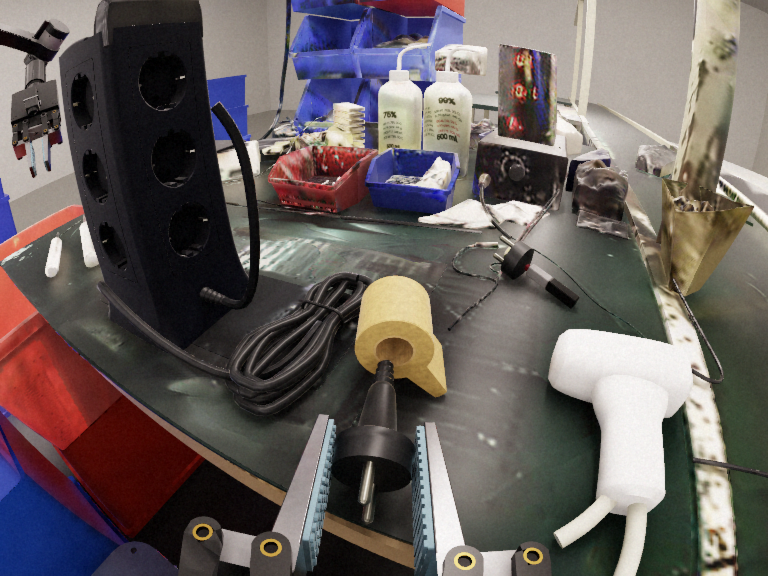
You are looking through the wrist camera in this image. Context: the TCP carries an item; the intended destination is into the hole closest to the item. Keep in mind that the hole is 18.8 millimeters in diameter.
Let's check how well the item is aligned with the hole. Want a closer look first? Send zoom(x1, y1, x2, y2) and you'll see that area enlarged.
zoom(320, 320, 460, 460)
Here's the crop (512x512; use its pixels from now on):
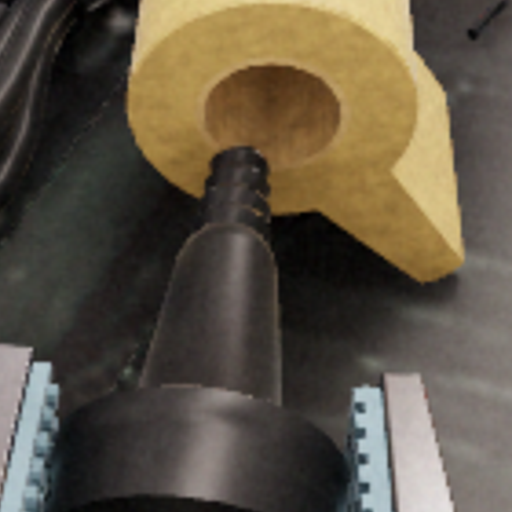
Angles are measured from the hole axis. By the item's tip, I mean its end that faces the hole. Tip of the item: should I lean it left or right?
Left.
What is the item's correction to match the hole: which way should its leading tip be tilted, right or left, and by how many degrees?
Left, 3 degrees
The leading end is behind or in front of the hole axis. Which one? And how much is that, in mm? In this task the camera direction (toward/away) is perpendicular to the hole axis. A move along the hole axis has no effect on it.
behind, 6 mm
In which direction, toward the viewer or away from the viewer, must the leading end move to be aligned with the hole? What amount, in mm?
toward, 6 mm
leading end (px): x=241, y=153
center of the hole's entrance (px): x=272, y=115
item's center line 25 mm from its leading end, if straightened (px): x=234, y=290
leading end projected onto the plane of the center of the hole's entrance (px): x=242, y=144
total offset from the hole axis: 7 mm
